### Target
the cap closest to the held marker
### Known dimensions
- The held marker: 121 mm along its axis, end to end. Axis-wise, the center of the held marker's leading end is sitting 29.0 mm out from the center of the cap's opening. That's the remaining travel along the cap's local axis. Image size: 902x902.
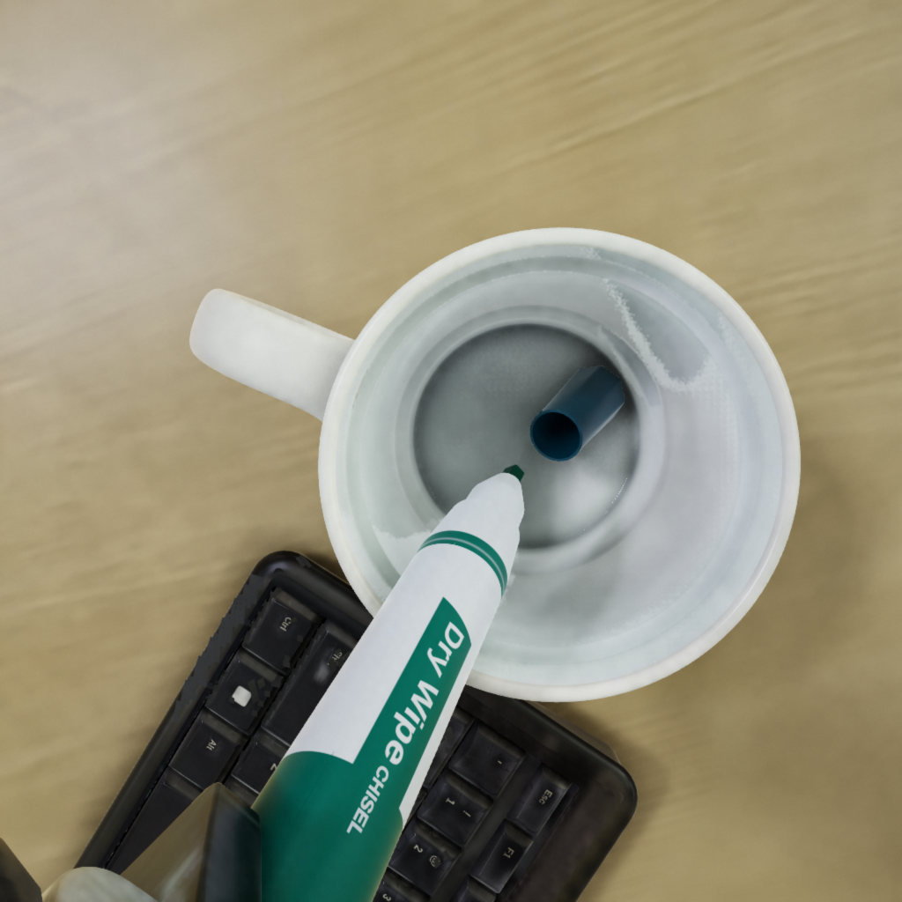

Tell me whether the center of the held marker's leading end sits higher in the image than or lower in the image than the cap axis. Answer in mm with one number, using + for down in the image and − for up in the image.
-3.1

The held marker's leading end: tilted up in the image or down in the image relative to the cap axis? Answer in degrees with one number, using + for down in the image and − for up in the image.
-5

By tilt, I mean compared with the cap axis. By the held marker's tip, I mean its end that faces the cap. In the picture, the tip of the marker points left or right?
left

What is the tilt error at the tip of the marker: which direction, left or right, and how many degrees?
Left, 7°

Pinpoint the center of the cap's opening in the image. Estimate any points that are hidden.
(555, 435)

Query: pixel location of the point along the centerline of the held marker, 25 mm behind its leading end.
(479, 532)

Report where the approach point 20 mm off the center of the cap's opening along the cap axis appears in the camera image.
(526, 466)

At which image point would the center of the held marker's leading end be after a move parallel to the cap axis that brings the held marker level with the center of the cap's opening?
(557, 425)
